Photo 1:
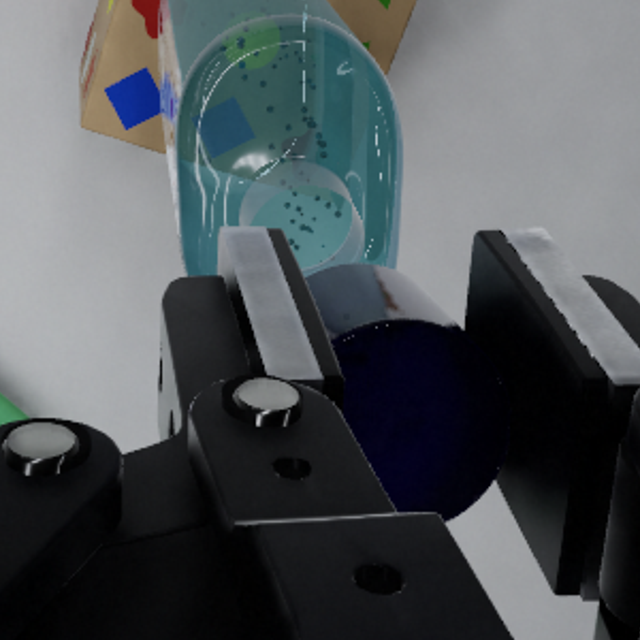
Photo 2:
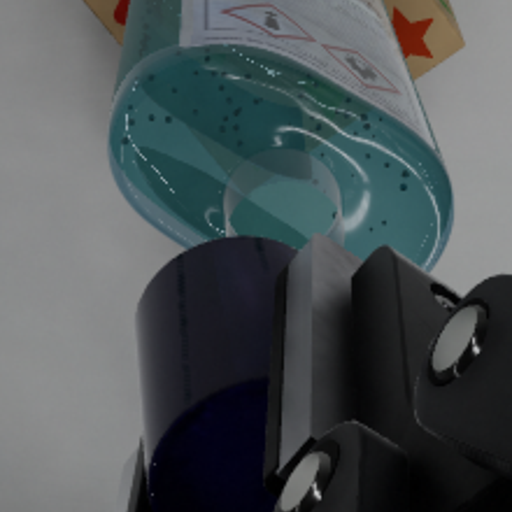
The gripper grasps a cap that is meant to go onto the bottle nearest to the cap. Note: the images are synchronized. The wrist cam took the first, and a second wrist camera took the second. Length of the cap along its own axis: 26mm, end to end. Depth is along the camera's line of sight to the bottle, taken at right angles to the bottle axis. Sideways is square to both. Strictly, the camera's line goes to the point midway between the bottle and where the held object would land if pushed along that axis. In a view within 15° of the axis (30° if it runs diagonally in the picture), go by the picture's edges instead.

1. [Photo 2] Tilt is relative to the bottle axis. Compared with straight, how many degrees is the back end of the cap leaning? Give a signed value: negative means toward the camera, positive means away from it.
+5°
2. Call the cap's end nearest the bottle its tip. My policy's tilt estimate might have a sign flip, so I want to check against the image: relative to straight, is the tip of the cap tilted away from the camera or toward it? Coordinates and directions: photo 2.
The tip is tilted toward the camera.
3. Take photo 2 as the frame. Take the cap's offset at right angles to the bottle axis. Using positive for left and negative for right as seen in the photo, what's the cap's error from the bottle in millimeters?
+6 mm
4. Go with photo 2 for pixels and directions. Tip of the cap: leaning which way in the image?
Left
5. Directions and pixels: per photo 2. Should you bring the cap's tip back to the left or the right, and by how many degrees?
The right, 5°
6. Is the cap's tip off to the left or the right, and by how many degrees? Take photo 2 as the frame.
The left, 5°
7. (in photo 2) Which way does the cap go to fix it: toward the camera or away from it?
Away from the camera, 2 mm.
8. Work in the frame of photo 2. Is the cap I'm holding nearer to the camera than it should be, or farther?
It's nearer than it should be.
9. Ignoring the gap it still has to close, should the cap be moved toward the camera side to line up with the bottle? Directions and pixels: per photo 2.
No
